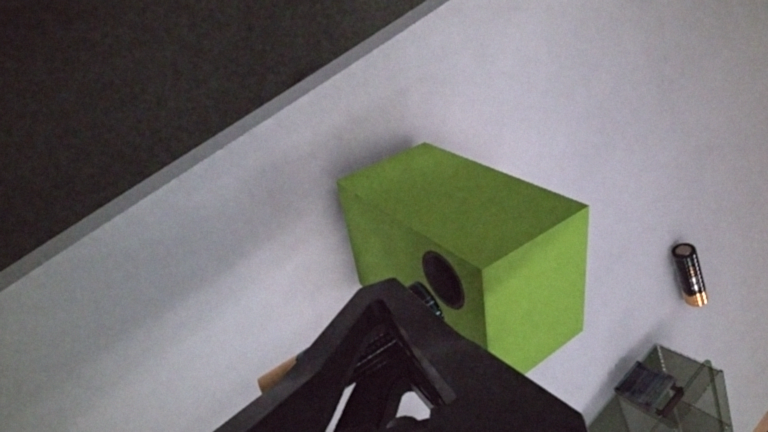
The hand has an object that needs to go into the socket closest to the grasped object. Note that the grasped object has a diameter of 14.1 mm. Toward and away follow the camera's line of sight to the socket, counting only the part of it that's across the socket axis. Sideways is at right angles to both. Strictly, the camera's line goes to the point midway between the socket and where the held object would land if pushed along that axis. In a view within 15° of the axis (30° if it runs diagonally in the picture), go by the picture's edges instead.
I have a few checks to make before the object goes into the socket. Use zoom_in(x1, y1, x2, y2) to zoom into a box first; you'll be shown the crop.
zoom_in(390, 190, 590, 390)
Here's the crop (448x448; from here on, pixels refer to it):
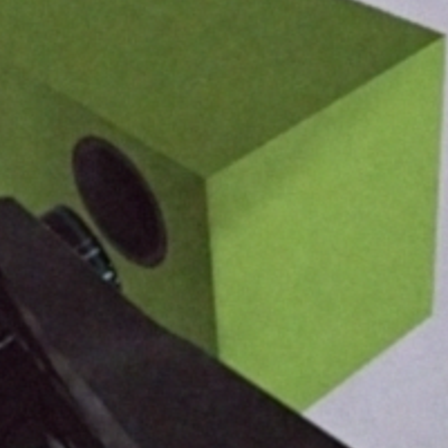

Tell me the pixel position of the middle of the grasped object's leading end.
[92, 250]

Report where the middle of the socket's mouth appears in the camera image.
[117, 202]

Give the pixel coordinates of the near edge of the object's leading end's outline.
[104, 243]

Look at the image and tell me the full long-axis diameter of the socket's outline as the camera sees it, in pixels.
125

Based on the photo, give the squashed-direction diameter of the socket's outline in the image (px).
56

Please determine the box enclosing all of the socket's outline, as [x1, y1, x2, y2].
[78, 146, 159, 257]

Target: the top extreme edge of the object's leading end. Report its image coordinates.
[61, 200]

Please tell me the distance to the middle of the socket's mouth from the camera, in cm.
15.0 cm

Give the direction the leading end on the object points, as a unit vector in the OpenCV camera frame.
[0.84, -0.48, 0.24]

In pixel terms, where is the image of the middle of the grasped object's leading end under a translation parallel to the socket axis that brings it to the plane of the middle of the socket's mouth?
[143, 219]

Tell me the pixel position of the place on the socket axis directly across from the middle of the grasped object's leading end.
[67, 231]

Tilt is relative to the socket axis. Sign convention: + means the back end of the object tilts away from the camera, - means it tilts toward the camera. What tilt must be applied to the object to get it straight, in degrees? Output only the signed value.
-11

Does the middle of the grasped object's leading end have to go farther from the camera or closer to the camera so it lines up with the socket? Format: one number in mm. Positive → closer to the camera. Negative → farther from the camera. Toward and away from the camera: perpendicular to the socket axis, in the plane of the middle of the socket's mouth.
-3

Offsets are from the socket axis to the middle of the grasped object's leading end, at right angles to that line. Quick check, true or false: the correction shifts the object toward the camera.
False
